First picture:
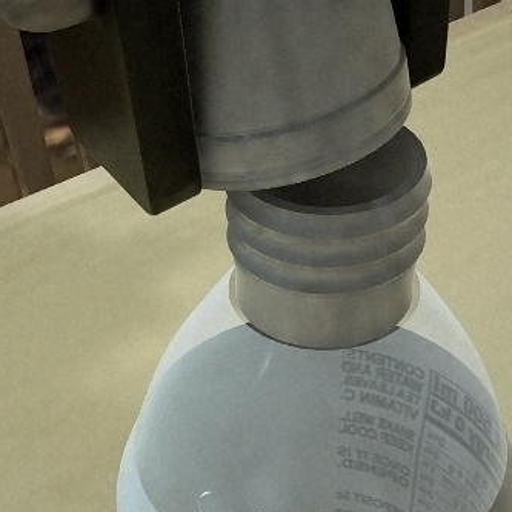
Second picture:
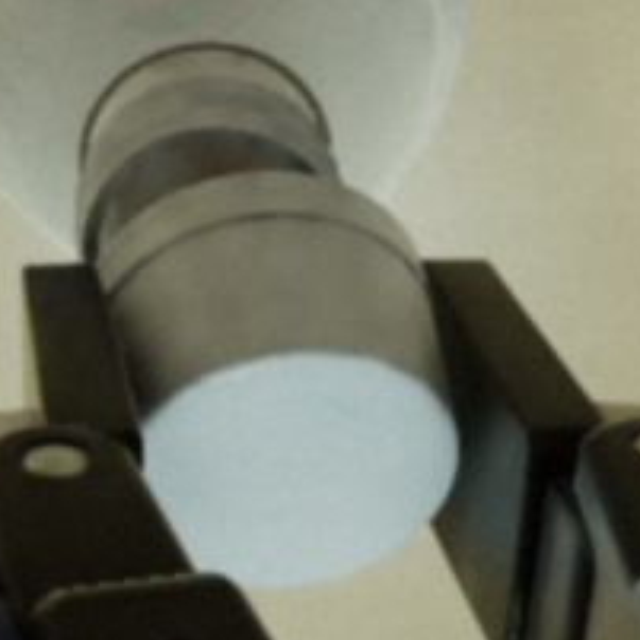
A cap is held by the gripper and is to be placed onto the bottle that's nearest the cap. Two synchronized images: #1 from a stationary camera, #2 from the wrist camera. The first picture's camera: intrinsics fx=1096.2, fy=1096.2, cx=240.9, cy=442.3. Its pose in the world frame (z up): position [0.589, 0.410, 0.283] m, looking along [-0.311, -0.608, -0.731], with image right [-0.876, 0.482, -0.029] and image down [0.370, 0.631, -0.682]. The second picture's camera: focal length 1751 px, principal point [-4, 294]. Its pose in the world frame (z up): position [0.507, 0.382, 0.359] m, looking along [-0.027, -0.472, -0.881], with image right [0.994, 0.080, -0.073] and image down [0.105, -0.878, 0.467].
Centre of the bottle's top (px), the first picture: [327, 157]
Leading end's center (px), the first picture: [282, 125]
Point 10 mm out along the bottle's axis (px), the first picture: [330, 84]
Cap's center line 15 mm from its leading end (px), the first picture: [256, 7]
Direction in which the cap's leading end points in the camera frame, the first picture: [0.22, 0.74, 0.63]
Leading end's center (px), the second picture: [251, 307]
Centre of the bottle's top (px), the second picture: [211, 247]
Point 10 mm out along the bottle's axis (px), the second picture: [215, 295]
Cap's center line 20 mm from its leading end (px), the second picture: [283, 453]
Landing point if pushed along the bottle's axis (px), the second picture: [248, 290]
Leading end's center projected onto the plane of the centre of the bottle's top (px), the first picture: [282, 150]
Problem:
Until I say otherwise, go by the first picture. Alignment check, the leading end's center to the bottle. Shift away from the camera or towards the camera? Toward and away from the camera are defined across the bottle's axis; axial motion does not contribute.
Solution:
Towards
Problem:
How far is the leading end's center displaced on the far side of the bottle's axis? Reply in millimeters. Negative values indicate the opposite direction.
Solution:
1.4
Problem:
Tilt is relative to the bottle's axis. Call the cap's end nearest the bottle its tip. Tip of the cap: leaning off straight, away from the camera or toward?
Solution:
Toward
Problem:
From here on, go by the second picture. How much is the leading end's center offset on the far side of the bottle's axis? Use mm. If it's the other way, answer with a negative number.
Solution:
5.1
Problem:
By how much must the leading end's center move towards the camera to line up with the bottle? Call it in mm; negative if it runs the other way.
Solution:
5.1
